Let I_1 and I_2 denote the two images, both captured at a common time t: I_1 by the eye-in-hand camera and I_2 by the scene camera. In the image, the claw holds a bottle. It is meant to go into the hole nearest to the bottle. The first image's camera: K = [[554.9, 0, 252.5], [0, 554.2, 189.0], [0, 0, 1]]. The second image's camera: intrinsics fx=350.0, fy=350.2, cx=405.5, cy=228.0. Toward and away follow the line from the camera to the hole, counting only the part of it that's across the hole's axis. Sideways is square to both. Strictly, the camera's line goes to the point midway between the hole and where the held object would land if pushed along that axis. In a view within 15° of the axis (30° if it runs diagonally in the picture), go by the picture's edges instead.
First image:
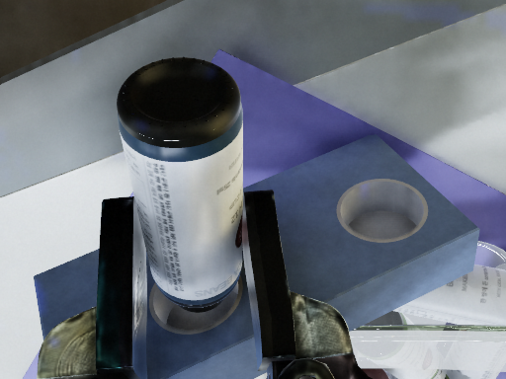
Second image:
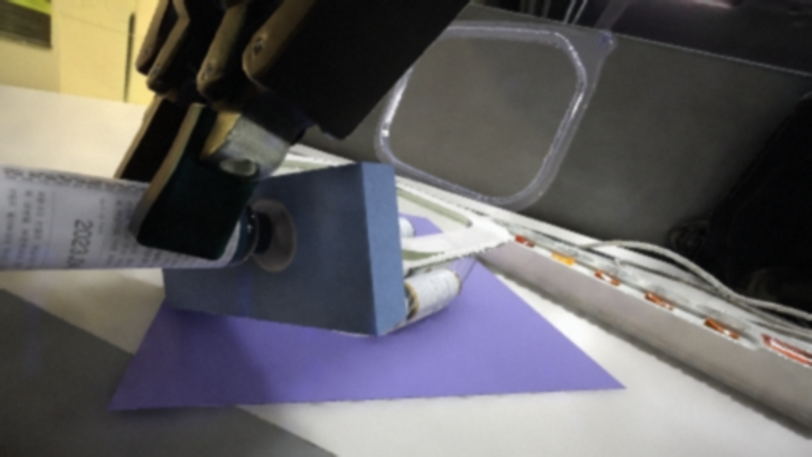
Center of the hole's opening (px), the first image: [195, 292]
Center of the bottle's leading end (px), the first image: [199, 286]
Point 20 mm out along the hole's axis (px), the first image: [177, 246]
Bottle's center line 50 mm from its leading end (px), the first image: [186, 165]
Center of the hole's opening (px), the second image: [270, 235]
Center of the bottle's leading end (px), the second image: [259, 233]
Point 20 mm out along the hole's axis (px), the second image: [218, 242]
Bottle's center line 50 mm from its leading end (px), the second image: [73, 221]
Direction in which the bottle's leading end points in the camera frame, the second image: [0.60, 0.07, 0.80]
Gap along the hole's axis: 0.30 cm
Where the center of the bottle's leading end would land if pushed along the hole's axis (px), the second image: [266, 232]
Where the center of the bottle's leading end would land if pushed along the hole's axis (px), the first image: [201, 293]
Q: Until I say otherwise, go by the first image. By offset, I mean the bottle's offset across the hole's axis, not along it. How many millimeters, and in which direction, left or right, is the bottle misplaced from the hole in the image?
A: 1.5 mm, right
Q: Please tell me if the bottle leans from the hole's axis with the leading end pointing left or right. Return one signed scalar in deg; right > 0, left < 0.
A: -8
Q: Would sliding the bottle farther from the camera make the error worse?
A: No
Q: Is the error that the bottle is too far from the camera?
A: No
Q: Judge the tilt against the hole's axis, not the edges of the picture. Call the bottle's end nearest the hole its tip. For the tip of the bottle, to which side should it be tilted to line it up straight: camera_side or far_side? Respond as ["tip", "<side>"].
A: ["tip", "camera_side"]
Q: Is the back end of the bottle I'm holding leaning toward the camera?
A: Yes.
